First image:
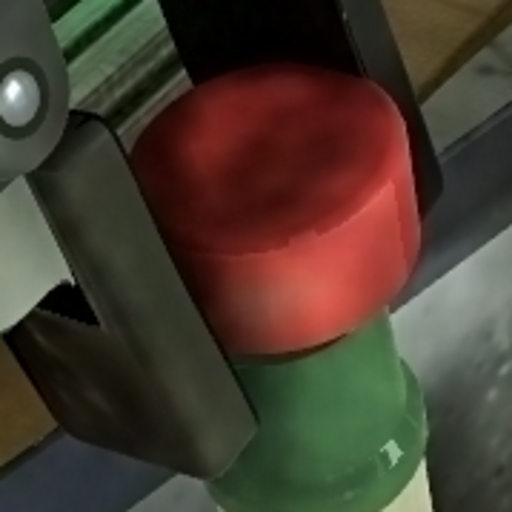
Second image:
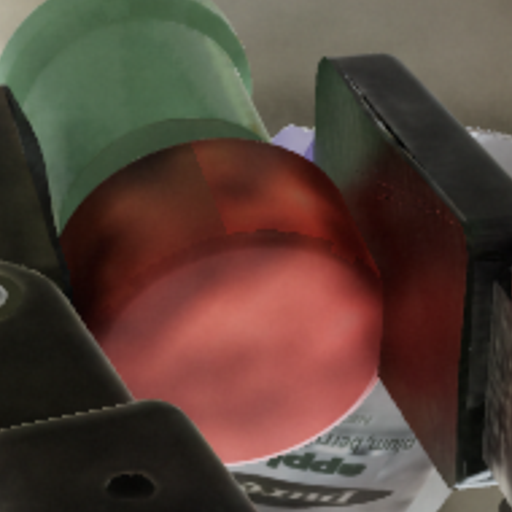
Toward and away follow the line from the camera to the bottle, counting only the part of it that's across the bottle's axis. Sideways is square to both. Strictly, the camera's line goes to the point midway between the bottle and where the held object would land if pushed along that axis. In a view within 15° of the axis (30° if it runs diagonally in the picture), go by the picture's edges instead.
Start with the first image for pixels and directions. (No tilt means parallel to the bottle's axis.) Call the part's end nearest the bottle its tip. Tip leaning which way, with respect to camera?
Away from the camera.
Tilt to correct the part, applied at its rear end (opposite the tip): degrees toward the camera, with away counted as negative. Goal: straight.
-2°
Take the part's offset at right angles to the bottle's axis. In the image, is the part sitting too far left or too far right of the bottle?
Right
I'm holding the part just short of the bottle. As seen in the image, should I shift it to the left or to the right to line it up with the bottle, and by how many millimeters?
To the left, 2.0 mm
